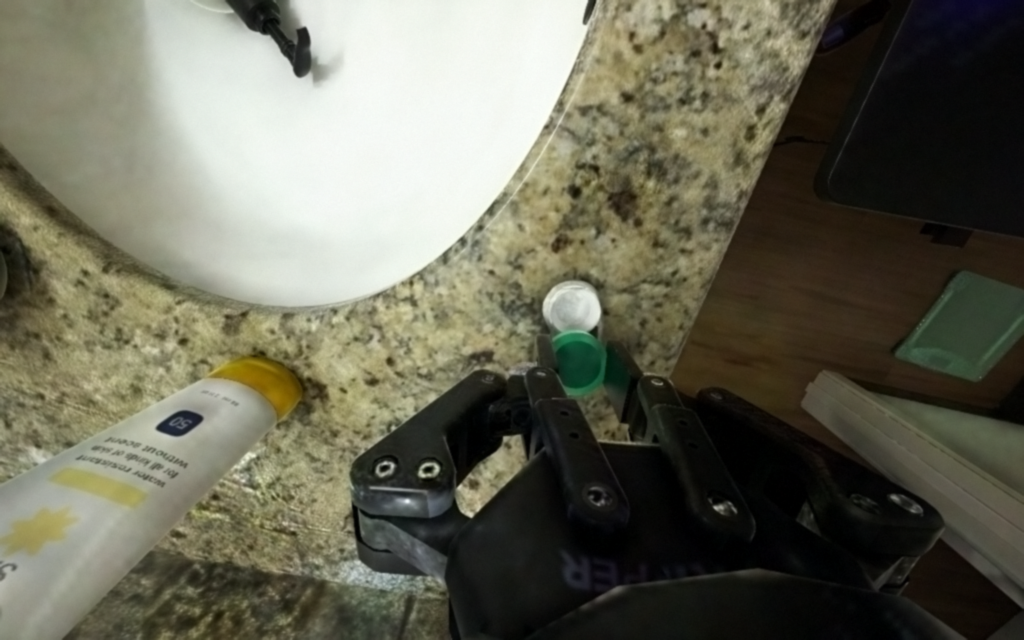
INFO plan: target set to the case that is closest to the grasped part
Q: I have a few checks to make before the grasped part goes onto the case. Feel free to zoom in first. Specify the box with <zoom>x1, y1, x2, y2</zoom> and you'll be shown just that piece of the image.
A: <zoom>480, 230, 680, 430</zoom>
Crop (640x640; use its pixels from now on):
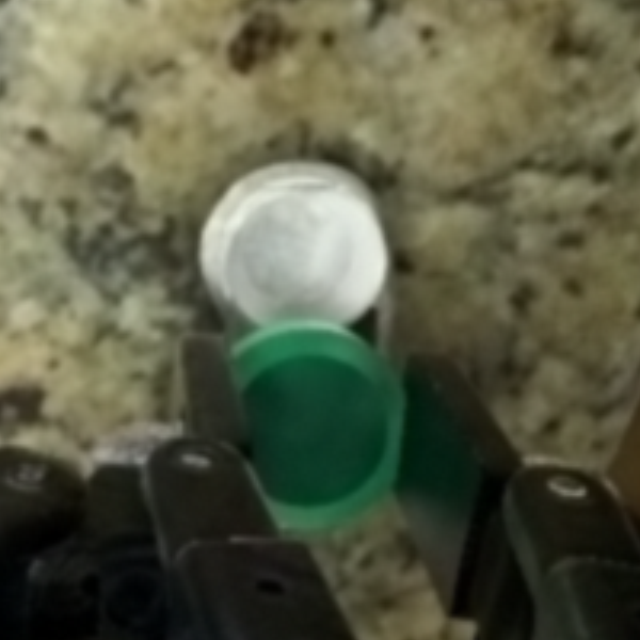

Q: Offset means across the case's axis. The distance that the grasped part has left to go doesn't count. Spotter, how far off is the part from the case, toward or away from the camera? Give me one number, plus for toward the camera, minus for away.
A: -18.4 mm

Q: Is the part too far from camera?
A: Yes

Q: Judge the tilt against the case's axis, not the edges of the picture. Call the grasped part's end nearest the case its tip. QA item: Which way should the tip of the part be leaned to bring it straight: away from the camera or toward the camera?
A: The tip should be leaned 12° toward the camera.

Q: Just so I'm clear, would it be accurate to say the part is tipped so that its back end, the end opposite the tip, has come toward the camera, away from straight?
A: Yes

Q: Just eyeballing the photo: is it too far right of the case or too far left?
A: It's too far left.

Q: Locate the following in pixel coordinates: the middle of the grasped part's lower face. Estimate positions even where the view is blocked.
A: (299, 415)

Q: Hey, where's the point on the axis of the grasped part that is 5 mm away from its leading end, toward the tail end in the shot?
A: (304, 424)

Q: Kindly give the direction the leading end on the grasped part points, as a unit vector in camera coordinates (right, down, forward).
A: [0.01, -0.15, 0.99]

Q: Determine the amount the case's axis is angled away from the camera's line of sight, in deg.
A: 22

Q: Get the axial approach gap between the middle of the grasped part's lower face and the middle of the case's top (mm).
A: 13.5

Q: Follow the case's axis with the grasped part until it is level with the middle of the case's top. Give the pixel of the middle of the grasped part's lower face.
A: (288, 377)
